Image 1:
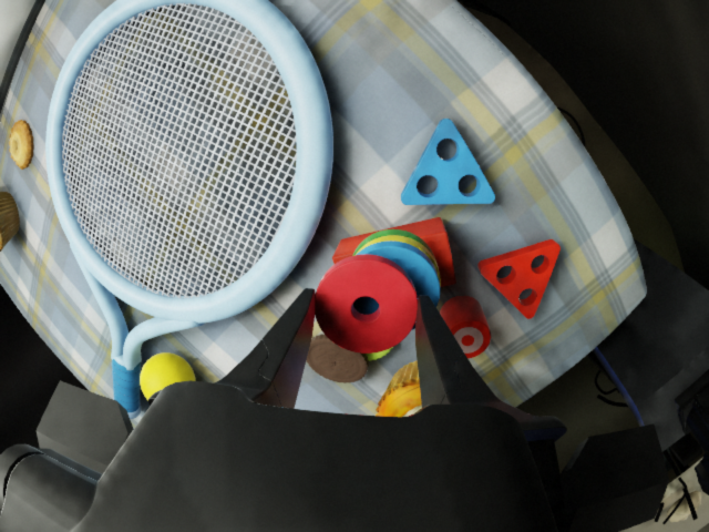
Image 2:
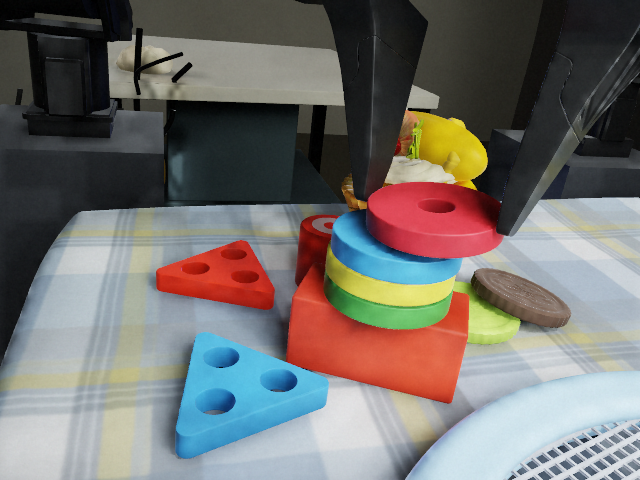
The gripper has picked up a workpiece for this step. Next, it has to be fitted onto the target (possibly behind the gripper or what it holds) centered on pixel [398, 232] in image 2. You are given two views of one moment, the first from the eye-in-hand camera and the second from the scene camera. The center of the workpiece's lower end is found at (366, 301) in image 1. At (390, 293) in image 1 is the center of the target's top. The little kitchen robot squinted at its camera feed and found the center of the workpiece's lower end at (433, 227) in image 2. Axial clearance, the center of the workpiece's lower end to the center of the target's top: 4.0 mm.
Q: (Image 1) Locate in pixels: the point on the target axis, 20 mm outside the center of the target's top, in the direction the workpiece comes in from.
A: (389, 317)

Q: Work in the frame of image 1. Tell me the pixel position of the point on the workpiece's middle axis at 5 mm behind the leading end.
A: (365, 306)

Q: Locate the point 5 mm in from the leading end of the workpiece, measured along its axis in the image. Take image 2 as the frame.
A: (435, 213)

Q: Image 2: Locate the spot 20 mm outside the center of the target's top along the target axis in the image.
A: (409, 174)

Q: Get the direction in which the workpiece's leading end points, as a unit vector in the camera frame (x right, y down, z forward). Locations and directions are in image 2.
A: [-0.02, 0.90, 0.44]

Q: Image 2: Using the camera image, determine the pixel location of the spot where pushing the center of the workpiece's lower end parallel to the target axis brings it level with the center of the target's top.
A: (431, 238)

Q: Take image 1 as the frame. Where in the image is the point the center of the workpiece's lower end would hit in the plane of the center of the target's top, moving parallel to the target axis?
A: (367, 297)

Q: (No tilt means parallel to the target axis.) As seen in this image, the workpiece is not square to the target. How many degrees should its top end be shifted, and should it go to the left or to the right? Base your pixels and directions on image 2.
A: 4.4 degrees, to the right

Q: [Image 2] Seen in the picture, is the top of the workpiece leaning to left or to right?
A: left

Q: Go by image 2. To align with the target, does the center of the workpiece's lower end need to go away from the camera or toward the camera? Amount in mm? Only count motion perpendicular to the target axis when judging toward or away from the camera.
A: Away, 0.5 mm

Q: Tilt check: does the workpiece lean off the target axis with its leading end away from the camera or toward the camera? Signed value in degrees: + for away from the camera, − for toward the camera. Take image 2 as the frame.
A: 3.1

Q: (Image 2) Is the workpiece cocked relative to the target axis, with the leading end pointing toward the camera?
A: No

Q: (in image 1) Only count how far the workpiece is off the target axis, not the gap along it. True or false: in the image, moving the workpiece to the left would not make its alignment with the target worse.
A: False
